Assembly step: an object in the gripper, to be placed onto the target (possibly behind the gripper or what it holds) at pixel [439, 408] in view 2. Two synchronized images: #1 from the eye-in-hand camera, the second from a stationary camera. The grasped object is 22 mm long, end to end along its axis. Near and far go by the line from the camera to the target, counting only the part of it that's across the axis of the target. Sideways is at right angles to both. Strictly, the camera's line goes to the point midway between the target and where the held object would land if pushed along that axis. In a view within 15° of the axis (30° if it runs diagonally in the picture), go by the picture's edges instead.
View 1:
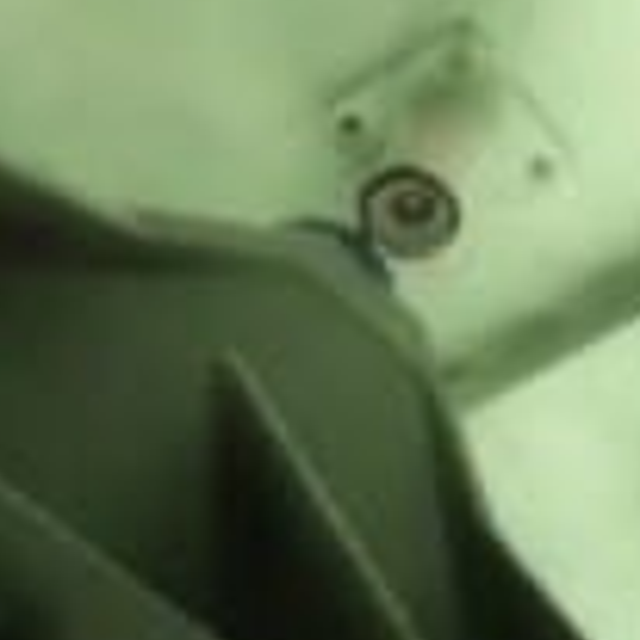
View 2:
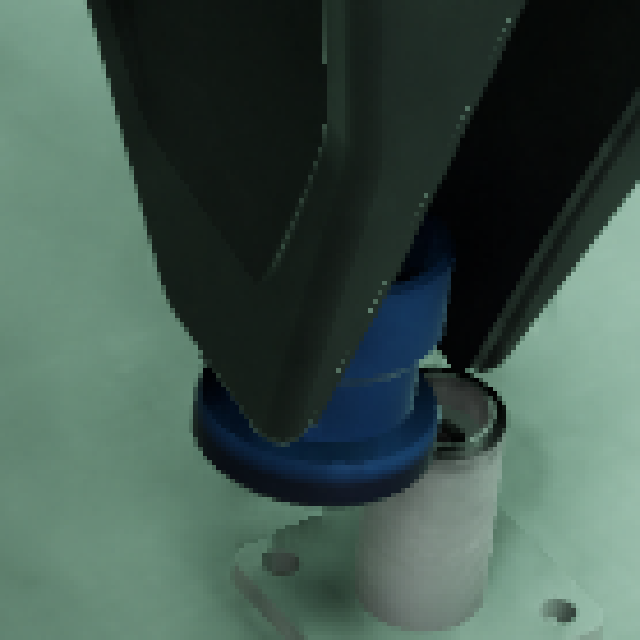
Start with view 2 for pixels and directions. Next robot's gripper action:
Swing the object's back end 6° toward the camera, pivoting on its leading end. Move the object 7.3 mm right and 7.1 mm away from the camera. Then push it straight on.
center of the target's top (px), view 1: [408, 216]
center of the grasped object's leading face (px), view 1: [313, 297]
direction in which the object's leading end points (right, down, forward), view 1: [0.24, -0.28, 0.93]
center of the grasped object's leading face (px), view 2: [312, 440]
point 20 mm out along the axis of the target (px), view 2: [468, 148]
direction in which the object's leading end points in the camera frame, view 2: [-0.18, 0.80, 0.58]
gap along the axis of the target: 2.7 mm
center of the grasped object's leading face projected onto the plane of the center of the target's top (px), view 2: [309, 474]
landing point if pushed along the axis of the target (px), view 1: [321, 282]
